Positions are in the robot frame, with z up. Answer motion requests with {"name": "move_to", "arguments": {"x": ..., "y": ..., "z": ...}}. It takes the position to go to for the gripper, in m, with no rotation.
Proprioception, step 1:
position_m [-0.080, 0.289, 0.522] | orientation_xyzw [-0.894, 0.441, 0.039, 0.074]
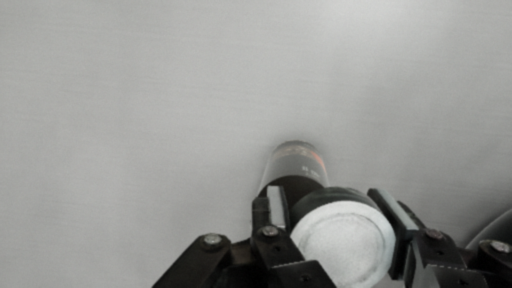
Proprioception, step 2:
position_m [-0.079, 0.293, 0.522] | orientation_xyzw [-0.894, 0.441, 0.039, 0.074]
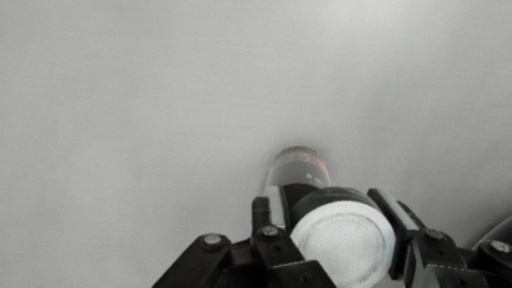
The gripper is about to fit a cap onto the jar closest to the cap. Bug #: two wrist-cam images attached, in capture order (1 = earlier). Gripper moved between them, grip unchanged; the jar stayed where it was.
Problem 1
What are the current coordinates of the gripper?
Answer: [-0.079, 0.293, 0.522]

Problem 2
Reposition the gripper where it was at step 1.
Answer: {"name": "move_to", "arguments": {"x": -0.080, "y": 0.289, "z": 0.522}}
